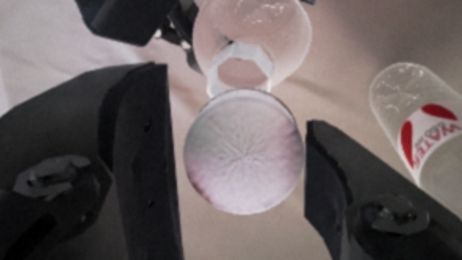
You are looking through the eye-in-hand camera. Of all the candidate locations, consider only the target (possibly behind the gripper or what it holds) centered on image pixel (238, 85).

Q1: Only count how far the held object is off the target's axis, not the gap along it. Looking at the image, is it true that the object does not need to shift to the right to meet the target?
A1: Yes

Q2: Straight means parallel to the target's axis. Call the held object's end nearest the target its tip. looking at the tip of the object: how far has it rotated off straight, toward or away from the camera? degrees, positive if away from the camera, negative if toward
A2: +17°

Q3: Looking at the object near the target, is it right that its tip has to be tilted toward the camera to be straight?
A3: Yes

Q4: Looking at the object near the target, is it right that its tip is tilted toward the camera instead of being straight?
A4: No

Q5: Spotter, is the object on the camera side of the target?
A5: No
